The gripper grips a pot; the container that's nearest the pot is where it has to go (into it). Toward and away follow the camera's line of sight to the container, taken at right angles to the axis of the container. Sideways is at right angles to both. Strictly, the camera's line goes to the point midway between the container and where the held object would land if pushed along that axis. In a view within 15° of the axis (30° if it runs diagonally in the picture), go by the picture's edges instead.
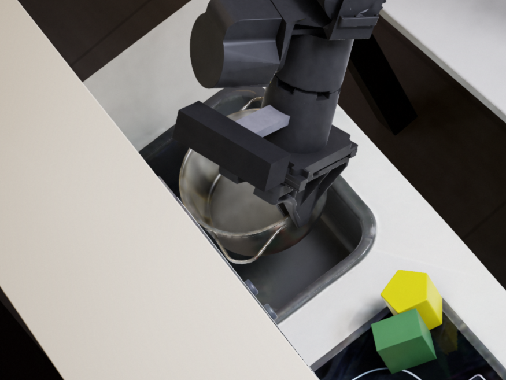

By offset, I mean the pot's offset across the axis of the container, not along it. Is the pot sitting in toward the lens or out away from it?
in
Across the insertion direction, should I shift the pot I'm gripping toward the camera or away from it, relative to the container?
I should shift it away from the camera.
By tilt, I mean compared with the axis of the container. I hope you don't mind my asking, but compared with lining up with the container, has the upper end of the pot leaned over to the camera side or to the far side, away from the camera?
Camera side
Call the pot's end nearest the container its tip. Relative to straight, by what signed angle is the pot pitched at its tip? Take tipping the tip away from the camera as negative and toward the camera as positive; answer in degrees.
-6°
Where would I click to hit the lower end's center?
(266, 201)
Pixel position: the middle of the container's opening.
(232, 211)
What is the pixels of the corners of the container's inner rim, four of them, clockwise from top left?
(96, 190), (244, 79), (377, 234), (219, 354)
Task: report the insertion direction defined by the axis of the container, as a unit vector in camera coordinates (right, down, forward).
[0.35, 0.54, 0.76]
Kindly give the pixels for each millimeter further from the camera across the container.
0.9
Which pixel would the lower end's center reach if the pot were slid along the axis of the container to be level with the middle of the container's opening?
(269, 205)
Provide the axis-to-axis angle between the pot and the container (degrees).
7°
